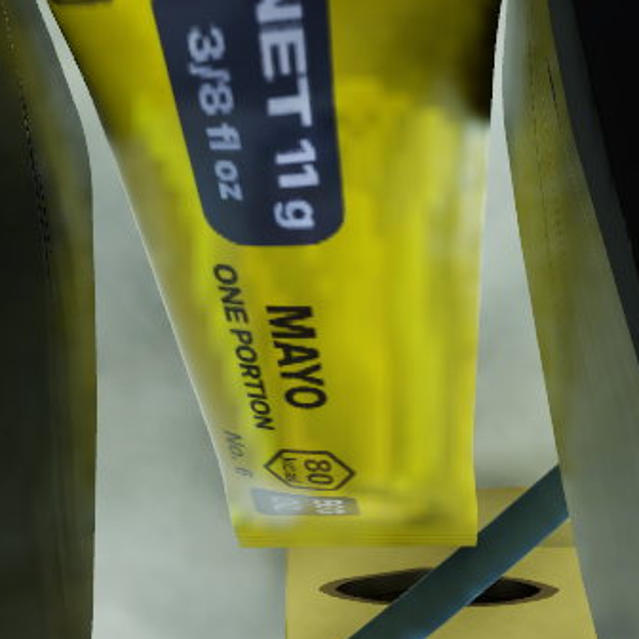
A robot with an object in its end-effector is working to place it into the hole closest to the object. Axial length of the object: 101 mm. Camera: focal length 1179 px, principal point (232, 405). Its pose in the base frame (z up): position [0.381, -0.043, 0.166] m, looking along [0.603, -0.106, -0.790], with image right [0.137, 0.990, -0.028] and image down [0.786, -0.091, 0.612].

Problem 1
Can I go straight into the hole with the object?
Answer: No. Tilt the object's back end 11° toward the bottom of the picture, pivoting on its leading end. Shift the object 11.0 mm to the right. Then slide it straight in.

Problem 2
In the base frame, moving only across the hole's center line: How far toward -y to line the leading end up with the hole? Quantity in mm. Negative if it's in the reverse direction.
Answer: -11.0

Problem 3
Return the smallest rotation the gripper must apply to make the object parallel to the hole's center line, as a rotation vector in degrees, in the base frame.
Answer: [0, 11, 0]

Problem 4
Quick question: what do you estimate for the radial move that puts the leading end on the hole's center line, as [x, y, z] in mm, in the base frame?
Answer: [0.1, 11.0, 0.1]
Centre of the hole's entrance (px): (437, 587)
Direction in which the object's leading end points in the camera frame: [0.15, 0.49, 0.86]
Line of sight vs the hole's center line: 10°

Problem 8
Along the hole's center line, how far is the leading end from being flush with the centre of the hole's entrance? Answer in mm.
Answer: Hard to tell when looking along the axis: about 27 to 46 mm. A look from the side would help.
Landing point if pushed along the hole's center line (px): (363, 591)
